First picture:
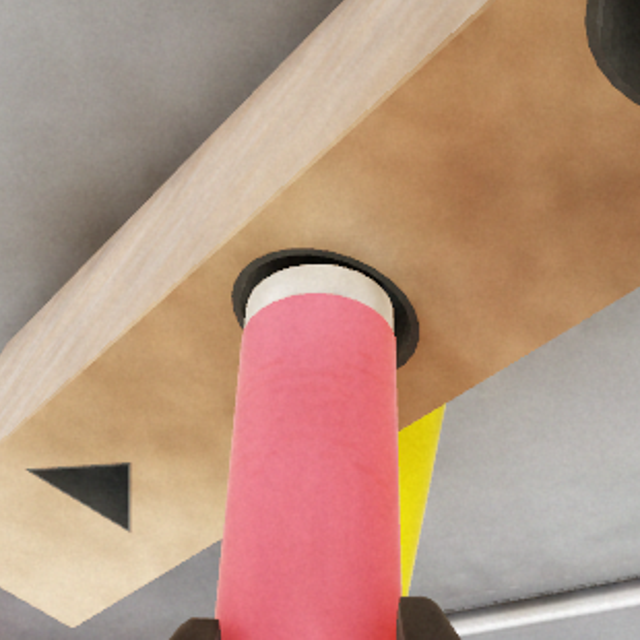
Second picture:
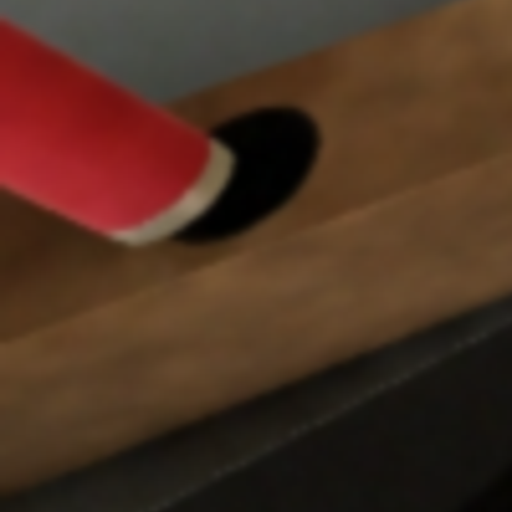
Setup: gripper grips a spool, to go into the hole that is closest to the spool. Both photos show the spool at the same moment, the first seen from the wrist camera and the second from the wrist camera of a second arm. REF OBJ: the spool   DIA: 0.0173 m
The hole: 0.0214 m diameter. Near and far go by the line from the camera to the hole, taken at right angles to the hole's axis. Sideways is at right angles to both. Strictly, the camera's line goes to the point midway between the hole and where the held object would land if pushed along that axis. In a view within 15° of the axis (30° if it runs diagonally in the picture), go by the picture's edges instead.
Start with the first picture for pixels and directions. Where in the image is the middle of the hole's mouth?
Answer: [324, 317]
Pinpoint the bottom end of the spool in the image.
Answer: [319, 311]
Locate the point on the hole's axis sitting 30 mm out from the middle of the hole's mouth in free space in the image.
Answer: [257, 531]
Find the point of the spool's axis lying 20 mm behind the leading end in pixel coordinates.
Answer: [314, 458]
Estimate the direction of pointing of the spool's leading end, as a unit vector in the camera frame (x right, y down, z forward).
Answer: [0.03, -0.66, 0.75]
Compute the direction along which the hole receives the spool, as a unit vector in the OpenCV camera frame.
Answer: [0.24, -0.63, 0.74]
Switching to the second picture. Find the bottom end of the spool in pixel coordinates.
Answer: [178, 195]
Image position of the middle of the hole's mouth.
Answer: [239, 173]
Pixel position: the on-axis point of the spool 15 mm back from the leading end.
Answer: [95, 151]
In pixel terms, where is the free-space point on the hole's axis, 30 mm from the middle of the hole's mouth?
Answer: [95, 100]
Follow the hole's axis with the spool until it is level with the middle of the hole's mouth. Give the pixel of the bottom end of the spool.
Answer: [198, 204]
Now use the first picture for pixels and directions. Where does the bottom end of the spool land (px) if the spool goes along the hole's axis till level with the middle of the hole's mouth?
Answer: [328, 283]
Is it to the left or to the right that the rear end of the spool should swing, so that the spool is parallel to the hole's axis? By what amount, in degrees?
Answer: 12 degrees left
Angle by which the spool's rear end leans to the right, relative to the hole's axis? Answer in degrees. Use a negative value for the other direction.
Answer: 12
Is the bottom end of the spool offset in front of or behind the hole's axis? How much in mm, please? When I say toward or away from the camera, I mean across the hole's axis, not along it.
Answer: 6.3 mm in front
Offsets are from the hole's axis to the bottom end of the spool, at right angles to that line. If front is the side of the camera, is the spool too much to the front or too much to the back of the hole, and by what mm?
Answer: Too much to the front, 6.3 mm.
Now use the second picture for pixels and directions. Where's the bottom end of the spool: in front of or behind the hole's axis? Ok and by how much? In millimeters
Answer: 1.3 mm behind
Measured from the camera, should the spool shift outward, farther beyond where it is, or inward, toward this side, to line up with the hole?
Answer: Inward
